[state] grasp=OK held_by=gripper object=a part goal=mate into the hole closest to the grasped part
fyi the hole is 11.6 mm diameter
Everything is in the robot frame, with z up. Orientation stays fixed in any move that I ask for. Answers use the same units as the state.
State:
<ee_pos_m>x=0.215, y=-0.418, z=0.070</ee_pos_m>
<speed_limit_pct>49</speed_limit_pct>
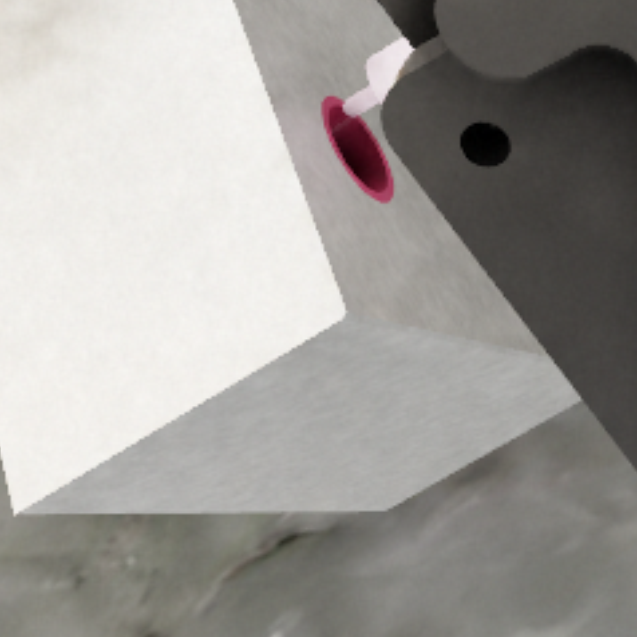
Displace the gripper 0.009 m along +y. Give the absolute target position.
x=0.215, y=-0.409, z=0.070
